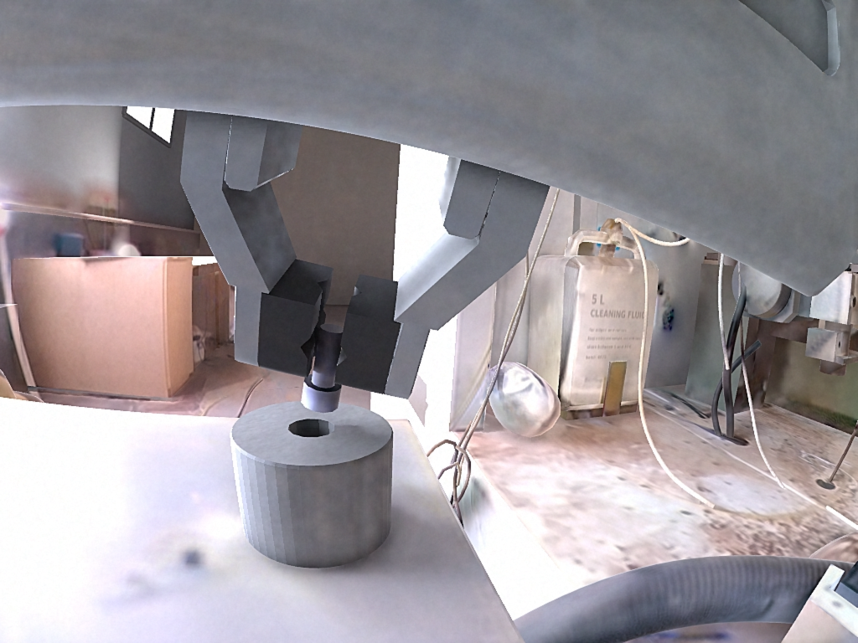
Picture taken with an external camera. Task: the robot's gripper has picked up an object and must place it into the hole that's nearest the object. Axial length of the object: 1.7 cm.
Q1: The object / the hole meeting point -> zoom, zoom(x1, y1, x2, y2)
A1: zoom(230, 300, 420, 490)
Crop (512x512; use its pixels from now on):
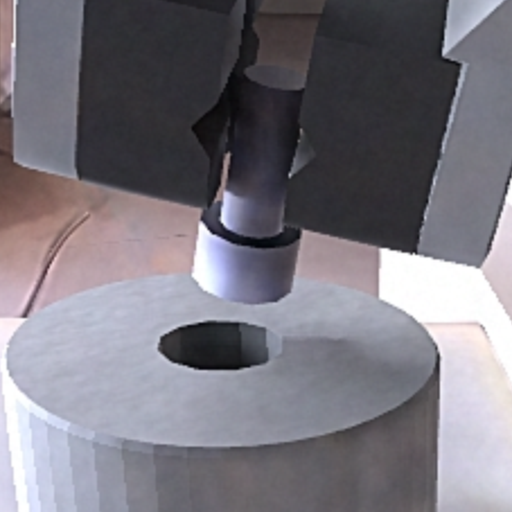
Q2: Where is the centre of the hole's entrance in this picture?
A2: (220, 344)
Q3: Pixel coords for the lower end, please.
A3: (242, 277)
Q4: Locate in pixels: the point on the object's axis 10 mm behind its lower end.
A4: (261, 162)
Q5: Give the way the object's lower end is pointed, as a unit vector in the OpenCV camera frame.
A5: [-0.24, 0.93, 0.27]
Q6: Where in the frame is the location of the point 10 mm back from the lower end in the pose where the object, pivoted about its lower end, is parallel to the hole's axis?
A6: (241, 153)
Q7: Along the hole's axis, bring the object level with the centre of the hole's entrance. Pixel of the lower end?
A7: (243, 331)
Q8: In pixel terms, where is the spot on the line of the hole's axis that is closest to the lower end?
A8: (218, 289)
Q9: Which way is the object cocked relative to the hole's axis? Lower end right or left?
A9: Left
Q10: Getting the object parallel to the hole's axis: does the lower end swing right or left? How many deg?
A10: 9 deg right
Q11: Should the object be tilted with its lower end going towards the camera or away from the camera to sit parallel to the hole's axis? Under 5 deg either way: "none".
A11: Towards
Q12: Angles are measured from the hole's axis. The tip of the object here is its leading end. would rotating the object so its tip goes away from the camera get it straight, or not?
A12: no
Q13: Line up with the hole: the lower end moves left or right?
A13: Left
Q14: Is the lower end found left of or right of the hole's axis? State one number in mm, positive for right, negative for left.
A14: 1.9
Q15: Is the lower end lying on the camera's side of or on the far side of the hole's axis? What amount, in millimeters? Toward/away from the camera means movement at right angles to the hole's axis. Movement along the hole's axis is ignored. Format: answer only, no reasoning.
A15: 2.6 mm to the far side
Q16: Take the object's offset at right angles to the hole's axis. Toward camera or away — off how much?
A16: 2.6 mm away from the camera.
